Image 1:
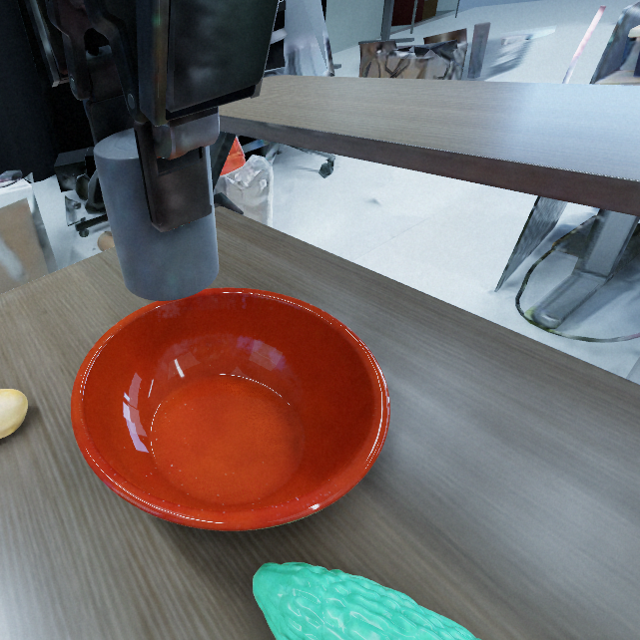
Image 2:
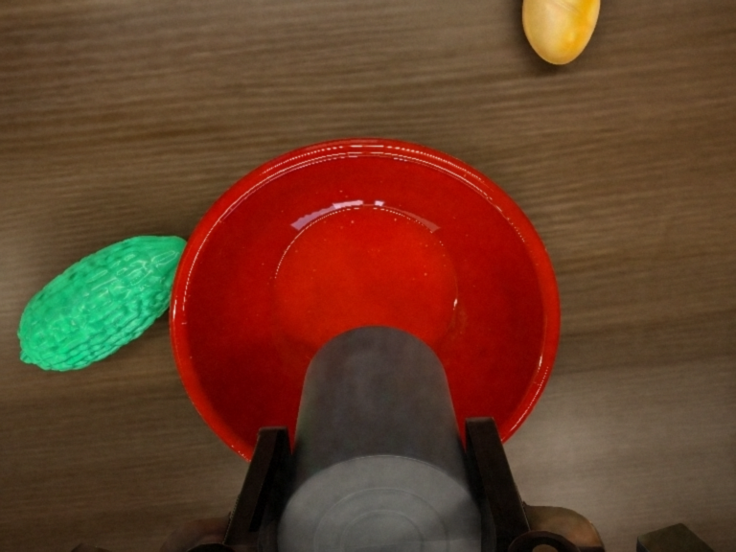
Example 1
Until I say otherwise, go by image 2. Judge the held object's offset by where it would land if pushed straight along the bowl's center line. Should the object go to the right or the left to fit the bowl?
It should go to the left.

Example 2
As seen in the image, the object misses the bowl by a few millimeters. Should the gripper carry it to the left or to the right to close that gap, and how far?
To the left, 3.3 mm

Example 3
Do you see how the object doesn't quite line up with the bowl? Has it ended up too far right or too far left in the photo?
It's ended up too far right.

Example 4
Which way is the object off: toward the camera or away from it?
Toward the camera, 14.7 mm.

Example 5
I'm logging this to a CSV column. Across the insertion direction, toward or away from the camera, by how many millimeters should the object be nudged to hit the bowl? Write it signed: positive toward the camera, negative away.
-14.7

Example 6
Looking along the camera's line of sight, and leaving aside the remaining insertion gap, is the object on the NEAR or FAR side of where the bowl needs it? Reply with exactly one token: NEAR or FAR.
NEAR
